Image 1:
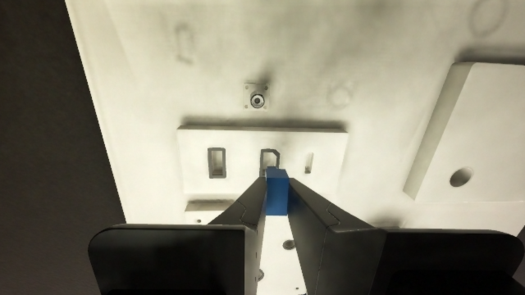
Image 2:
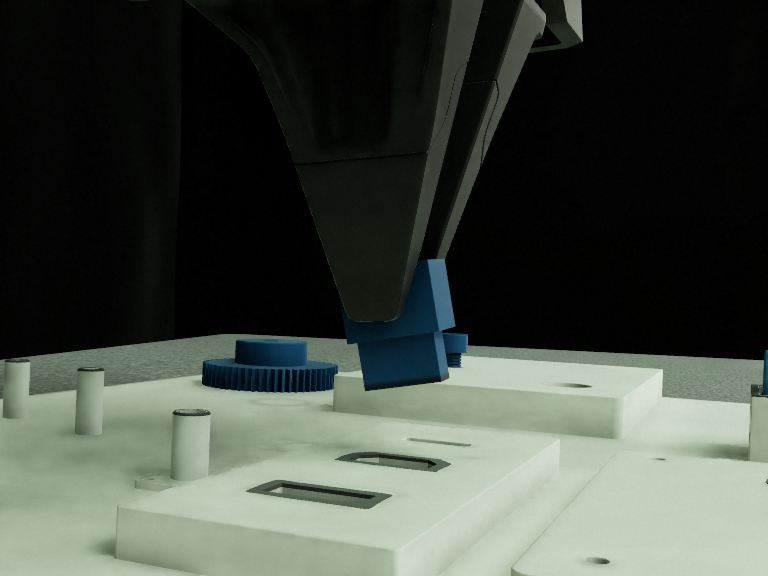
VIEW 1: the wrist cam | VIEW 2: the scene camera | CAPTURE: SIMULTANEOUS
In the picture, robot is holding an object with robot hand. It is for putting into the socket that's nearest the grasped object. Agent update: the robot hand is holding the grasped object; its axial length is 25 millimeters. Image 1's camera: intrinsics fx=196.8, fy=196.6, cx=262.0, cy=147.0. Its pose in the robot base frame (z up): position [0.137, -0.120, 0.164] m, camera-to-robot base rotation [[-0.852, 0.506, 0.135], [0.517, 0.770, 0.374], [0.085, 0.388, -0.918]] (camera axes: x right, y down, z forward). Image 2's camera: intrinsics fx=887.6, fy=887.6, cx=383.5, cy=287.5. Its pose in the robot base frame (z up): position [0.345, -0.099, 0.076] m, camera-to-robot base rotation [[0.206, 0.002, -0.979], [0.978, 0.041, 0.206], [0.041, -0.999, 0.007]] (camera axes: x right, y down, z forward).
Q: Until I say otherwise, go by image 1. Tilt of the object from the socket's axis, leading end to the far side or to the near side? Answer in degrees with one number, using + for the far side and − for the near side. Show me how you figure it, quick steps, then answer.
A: If it were straight, the object would be seen about 33° from end-on
It's seen about 22° from end-on
Its tail end leans 33 - 22 = 11° to the near side, so its leading end points to the far side
Final answer: 11
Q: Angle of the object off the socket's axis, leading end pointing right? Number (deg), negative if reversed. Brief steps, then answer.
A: Leading end at (273, 179)
20 mm back along its center line: (276, 192)
If it were straight, that would be at (278, 199)
The difference has a component of 0.5 px left
At about 1.84 px/mm, that's 0.5 / 1.84 = 0.3 mm
Its tail end leans asin(0.3 / 20) = 1° that way, so its leading end points right
Final answer: 1
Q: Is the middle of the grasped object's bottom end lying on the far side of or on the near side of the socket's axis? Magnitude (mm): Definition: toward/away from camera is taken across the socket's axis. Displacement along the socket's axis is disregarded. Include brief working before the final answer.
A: Image 1: leading end at (273, 179), socket at (269, 163)
Image 2: leading end at (409, 383), socket at (395, 460)
Let g be the gap along the axis, d the offset away from image 1's camera, and s the offset to the right in image 1
s ≈ -0.2 mm
In image 1 it looks 10.1 mm out along the axis: 0.48 g + 0.88 d = 10.1
In image 2 it looks 16.4 mm out along the axis: 0.98 g - 0.02 d + 0.18 s = 16.4
Solving: g = 16.8 mm, d = 2.3 mm
Final answer: far side, 2.3 mm
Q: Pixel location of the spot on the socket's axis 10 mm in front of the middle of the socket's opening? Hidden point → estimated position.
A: (271, 170)
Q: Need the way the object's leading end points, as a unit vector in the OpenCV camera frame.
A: [-0.02, -0.21, 0.98]
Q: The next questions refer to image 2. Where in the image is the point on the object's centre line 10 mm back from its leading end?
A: (402, 337)
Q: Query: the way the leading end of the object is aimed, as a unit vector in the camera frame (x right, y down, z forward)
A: [0.16, 0.99, -0.01]
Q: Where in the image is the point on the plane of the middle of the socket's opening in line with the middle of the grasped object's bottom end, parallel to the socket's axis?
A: (406, 461)
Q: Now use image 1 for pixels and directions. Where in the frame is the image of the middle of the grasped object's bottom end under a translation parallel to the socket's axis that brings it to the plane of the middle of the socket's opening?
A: (270, 166)
